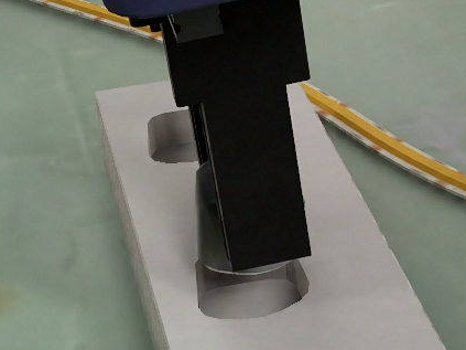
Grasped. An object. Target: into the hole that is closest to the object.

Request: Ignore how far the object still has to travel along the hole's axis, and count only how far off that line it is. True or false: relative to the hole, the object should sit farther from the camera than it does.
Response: False
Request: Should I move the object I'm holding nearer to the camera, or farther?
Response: I should move it nearer.
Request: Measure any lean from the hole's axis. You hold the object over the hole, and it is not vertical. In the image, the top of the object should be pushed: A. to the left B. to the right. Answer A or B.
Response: A
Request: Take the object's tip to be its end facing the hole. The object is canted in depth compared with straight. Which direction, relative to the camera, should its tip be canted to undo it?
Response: Away from the camera
